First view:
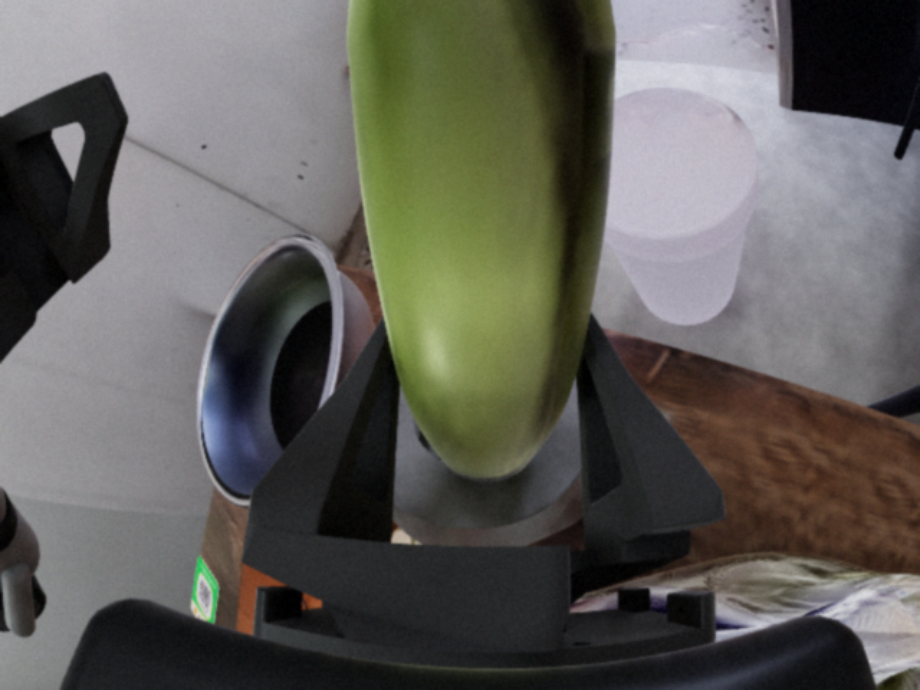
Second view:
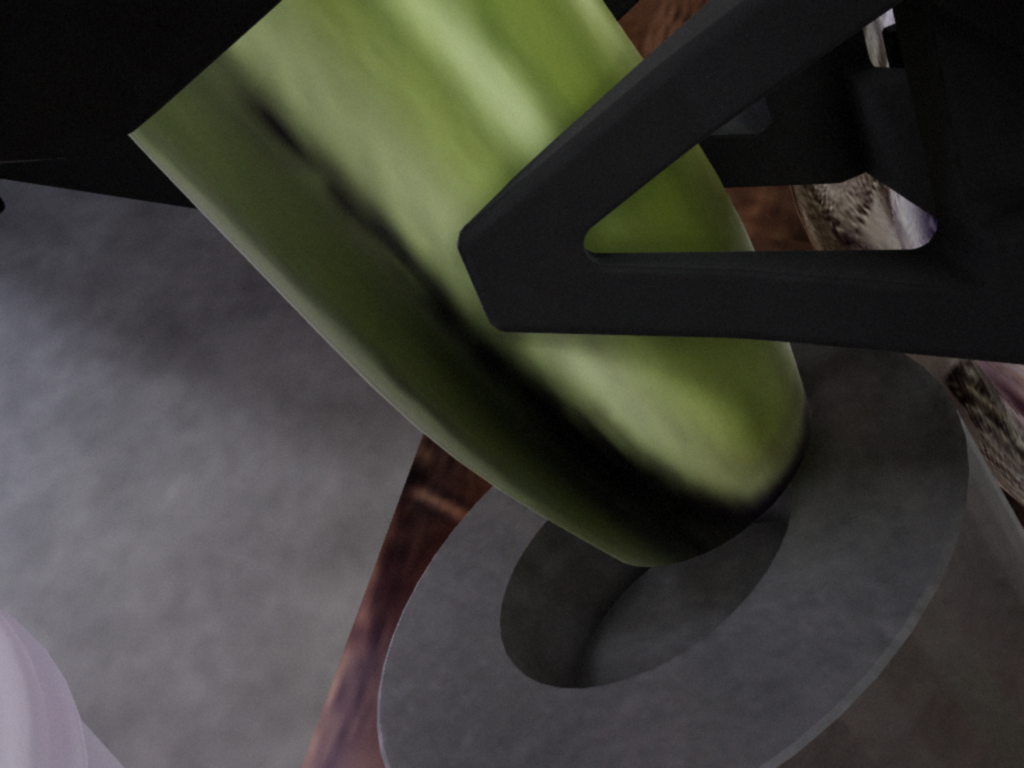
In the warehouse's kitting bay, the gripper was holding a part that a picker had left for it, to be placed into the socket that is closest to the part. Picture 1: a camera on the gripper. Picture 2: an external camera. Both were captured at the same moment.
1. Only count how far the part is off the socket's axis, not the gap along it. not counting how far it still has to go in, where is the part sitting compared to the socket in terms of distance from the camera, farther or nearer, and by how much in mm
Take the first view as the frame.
nearer, 17 mm

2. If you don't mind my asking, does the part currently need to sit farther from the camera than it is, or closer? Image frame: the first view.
farther

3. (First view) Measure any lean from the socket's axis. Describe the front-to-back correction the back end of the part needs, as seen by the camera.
Leaning toward the camera

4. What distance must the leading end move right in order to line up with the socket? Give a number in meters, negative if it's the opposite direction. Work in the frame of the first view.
-0.006

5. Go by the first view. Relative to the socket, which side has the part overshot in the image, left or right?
Right
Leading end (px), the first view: (486, 439)
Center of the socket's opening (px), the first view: (474, 412)
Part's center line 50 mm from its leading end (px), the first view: (486, 359)
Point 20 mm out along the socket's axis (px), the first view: (473, 386)
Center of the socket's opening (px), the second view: (638, 549)
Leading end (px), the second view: (702, 471)
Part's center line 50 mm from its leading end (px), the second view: (532, 264)
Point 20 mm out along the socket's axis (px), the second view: (576, 469)
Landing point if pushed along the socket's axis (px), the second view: (709, 481)
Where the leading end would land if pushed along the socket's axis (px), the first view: (486, 442)

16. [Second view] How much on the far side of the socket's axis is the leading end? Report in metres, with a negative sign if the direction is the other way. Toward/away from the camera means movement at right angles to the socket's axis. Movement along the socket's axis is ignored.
0.004

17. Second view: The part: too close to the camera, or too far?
Too far

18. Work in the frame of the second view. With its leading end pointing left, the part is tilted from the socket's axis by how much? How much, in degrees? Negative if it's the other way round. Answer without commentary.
-3
